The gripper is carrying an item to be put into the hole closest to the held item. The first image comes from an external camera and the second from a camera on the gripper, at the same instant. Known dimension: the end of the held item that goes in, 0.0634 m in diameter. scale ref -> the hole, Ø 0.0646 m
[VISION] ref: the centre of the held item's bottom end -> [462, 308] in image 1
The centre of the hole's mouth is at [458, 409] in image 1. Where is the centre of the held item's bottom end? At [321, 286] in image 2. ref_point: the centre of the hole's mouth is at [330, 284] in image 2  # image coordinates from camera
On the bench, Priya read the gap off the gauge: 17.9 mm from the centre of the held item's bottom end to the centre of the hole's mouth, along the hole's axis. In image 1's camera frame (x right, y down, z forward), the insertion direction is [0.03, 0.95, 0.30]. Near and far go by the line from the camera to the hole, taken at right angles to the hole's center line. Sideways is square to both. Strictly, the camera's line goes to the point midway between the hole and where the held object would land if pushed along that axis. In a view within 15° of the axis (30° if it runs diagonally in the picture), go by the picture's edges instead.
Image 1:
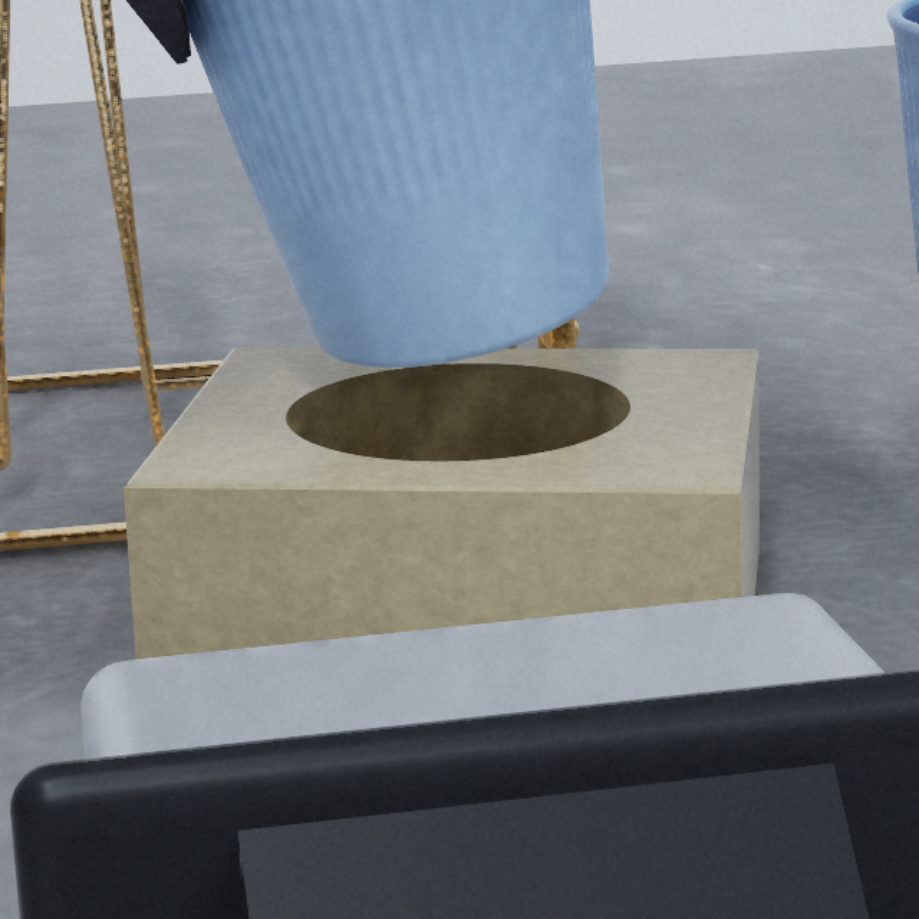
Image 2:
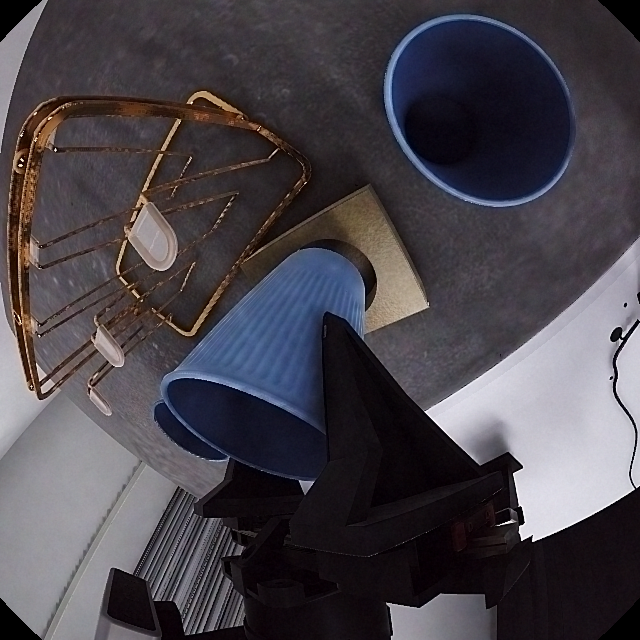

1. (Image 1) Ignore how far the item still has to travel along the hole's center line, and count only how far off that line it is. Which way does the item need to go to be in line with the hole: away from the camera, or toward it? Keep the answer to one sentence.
It needs to go toward the camera.
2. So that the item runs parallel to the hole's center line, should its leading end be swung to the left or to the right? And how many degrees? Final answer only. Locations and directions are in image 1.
11 deg left
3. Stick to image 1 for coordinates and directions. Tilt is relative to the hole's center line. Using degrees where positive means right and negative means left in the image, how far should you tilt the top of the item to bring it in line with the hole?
11°
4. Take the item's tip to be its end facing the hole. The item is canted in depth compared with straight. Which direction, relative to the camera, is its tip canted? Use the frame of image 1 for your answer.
Away from the camera
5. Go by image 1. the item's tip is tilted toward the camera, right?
no
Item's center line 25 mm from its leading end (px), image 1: [433, 184]
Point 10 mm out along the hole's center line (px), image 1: [456, 358]
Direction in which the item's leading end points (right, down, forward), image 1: [0.21, 0.90, 0.38]
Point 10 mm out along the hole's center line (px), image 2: [327, 290]
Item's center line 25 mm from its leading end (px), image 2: [309, 311]
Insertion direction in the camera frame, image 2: [0.19, -0.51, 0.84]
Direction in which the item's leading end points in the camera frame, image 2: [0.27, -0.65, 0.71]
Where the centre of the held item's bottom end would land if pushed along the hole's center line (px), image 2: [326, 276]
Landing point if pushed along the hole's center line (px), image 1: [465, 400]
